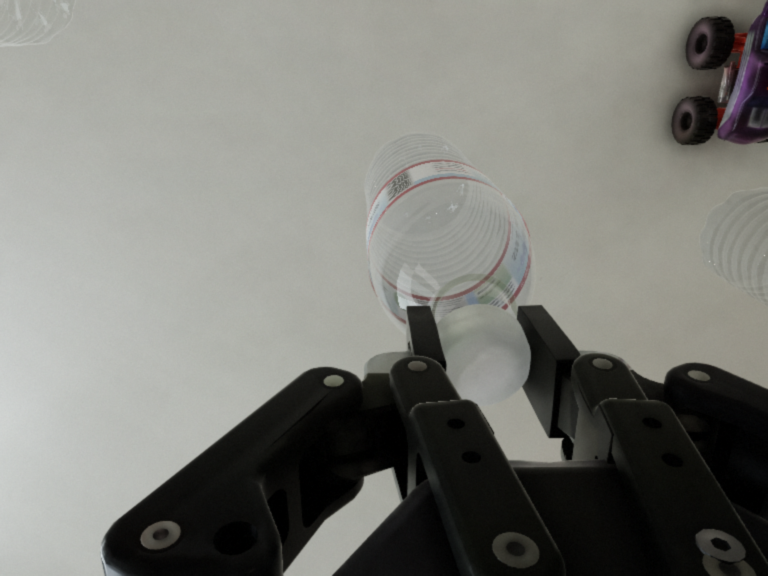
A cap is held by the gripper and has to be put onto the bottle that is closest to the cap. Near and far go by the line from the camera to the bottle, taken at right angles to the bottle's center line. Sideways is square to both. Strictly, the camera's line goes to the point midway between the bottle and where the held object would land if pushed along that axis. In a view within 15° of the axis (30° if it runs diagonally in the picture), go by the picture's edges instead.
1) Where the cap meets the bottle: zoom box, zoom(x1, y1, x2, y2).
zoom(400, 260, 580, 440)
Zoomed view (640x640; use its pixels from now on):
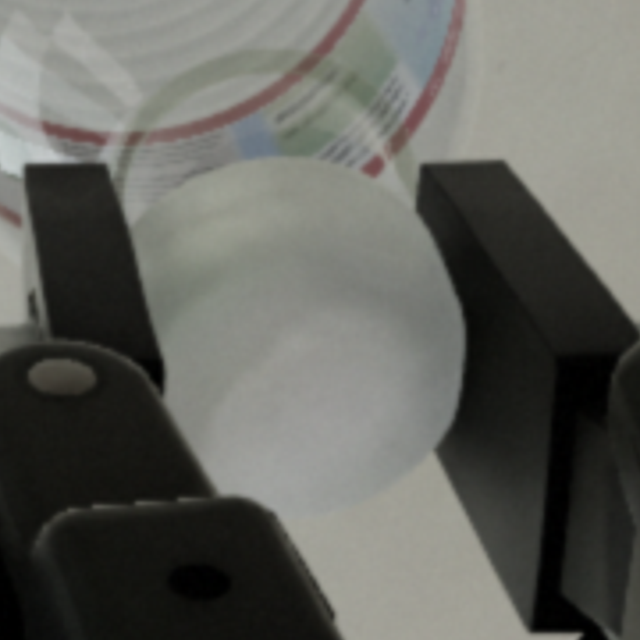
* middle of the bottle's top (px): (284,250)
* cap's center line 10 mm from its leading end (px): (291,376)

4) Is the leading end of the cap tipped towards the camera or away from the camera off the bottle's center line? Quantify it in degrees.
towards, 4°

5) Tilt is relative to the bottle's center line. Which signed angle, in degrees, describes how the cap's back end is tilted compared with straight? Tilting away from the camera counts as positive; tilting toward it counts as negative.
+4°
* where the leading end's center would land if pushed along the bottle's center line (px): (257,280)

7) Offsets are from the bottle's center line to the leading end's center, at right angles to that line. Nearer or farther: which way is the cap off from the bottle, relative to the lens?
Farther
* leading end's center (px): (268,305)

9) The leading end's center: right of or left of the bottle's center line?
left

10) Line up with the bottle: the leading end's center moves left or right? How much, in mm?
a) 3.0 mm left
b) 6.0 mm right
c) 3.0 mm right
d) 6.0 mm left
c
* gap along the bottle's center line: 4.5 mm
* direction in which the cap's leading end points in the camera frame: [-0.03, -0.45, 0.89]

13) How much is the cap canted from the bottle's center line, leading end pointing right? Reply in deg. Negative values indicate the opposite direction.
3

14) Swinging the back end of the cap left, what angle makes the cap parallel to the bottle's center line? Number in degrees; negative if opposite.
-3
